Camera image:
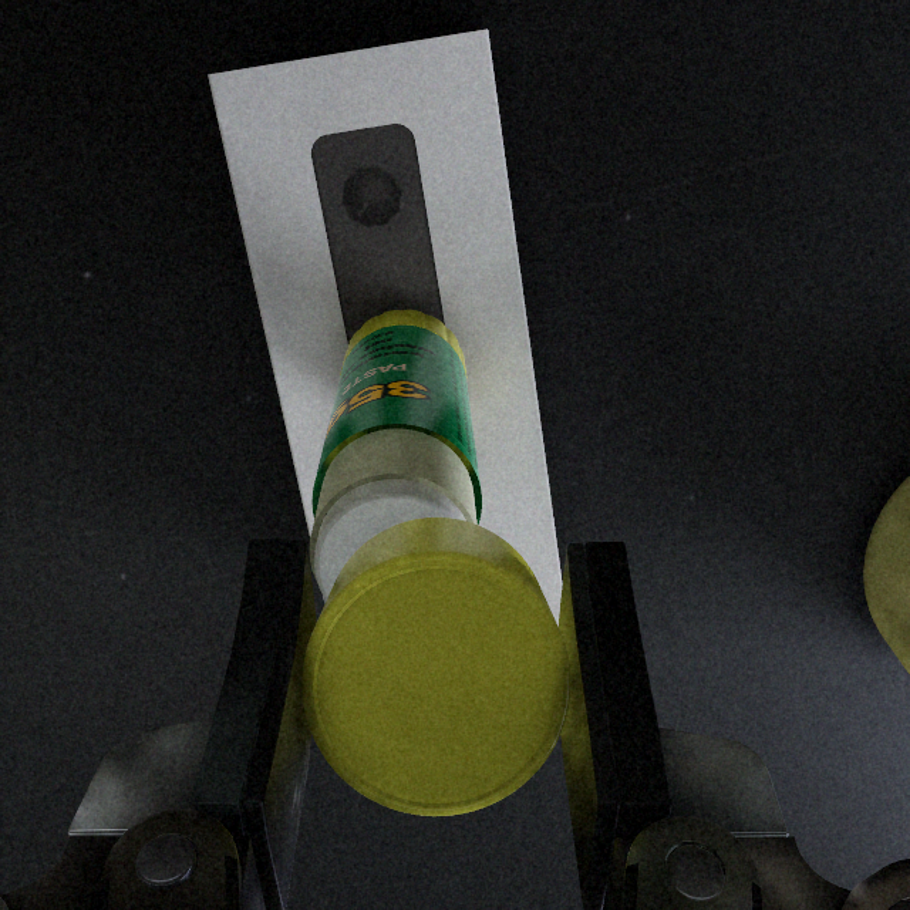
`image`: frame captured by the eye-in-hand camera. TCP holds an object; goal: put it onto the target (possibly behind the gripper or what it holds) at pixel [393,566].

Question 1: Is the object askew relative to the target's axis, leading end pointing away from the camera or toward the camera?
Away

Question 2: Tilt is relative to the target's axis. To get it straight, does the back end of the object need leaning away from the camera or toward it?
Away from the camera

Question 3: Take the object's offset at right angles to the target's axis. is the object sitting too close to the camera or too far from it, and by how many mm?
too close to the camera, 1.2 mm

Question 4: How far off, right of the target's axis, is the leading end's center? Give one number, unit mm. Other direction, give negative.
6.3

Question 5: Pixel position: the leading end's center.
[436, 627]

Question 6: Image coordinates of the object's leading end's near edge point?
[438, 516]

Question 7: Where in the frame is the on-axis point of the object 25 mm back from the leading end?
[436, 677]

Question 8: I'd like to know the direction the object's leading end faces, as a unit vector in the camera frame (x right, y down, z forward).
[-0.02, -0.07, 1.00]

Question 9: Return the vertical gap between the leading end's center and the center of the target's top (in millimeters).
20.7 mm

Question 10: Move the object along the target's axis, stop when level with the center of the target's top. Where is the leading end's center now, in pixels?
[434, 560]

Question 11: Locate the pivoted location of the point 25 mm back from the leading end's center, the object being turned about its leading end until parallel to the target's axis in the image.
[439, 735]
